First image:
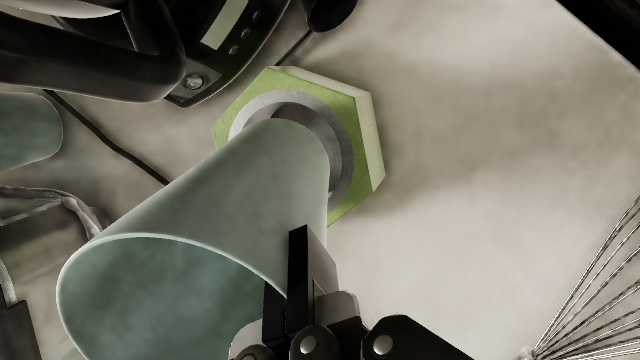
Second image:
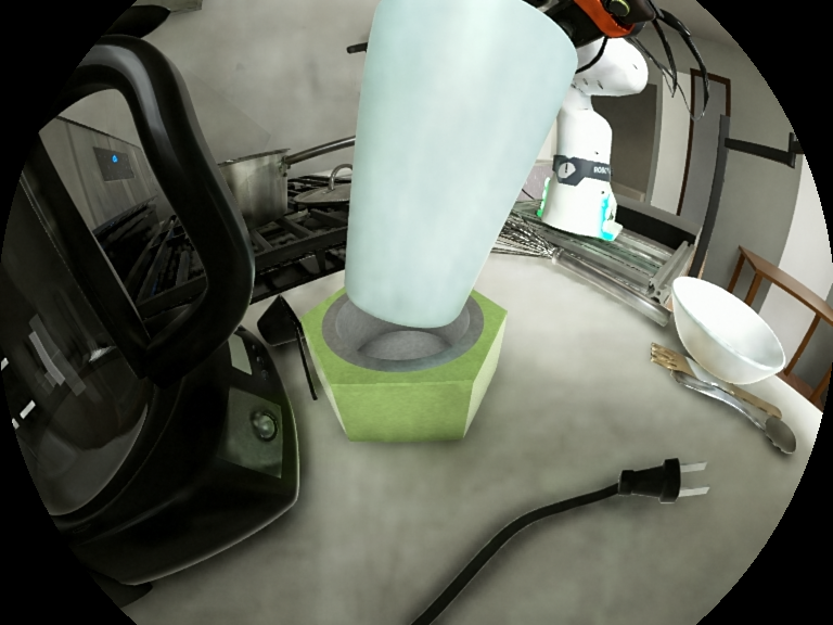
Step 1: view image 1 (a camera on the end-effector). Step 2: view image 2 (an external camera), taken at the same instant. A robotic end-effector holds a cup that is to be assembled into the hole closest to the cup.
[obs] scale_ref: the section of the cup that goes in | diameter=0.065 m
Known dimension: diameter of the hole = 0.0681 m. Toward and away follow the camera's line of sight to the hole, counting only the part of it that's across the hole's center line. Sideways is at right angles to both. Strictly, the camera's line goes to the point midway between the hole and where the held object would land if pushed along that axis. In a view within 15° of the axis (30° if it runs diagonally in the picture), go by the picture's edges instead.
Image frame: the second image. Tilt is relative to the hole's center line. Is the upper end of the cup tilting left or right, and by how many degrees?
Right, 16 degrees

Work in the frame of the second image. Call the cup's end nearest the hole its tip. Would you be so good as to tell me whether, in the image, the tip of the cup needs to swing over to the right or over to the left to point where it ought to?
It needs to swing 16° over to the right.

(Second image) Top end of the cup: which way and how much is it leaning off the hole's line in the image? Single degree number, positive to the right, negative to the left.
16°

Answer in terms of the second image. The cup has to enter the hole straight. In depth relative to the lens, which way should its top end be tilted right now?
Toward the lens

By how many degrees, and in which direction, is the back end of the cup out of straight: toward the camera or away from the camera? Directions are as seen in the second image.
5°, away from the camera

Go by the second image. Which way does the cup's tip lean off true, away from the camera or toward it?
Toward
